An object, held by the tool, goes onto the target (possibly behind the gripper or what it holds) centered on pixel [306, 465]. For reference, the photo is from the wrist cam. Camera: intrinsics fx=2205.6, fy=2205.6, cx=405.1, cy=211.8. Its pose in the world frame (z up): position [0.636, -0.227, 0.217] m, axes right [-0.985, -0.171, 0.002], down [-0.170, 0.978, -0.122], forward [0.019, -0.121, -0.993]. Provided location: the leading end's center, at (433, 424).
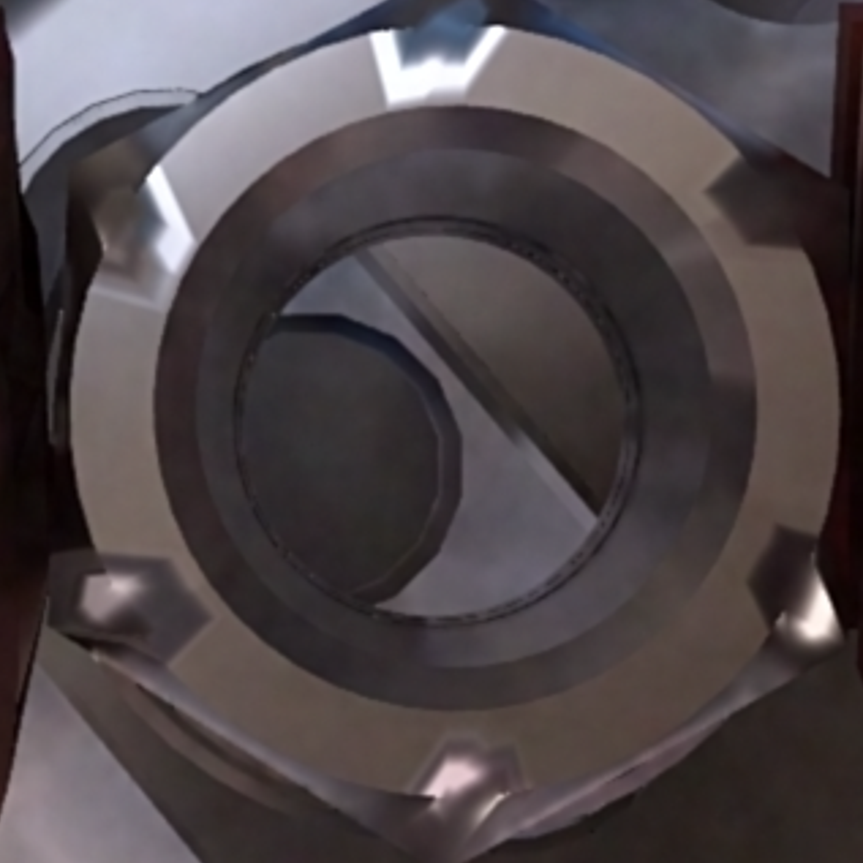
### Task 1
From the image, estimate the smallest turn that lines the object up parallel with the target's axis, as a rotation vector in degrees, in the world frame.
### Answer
[0, 1, 0]
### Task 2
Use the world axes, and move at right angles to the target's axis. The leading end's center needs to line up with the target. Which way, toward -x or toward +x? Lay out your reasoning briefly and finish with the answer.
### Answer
Move to the right ≈ -5.7 mm, along [-0.99, -0.17, 0.00]
Move toward the bottom of the picture ≈ 1.5 mm, along [-0.17, 0.99, 0.00]
x: -5.7 × -0.99 + 1.5 × -0.17 = 5.4 mm
So: +x
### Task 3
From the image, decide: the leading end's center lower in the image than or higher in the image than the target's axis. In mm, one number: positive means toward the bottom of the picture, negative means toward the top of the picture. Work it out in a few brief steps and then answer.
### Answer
Leading end at (433, 424), target at (306, 465)
Gap along the axis ≈ 15.5 mm
Pushed straight on, it lands at (428, 432)
Its miss has a component of 32.9 px toward the top of the picture
Scale that way ≈ 21.38 px/mm
Offset = 32.9 / 21.38 = 1.5 mm
So: -1.5
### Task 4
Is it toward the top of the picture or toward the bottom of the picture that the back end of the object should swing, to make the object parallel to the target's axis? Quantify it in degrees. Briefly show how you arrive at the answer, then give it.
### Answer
Leading end at (433, 424)
20 mm back along its center line: (450, 408)
If it were straight, that would be at (443, 406)
The difference has a component of 1.6 px toward the bottom of the picture
At about 32.23 px/mm, that's 1.6 / 32.23 = 0.0 mm
Its back end leans asin(0.0 / 20) = 0° that way
So: 0 deg
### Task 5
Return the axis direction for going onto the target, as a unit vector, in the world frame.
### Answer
[0.00, 0.00, -1.00]
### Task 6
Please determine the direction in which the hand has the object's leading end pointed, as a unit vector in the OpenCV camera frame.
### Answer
[-0.01, 0.12, 0.99]
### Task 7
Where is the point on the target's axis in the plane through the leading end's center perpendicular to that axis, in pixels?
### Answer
(290, 462)
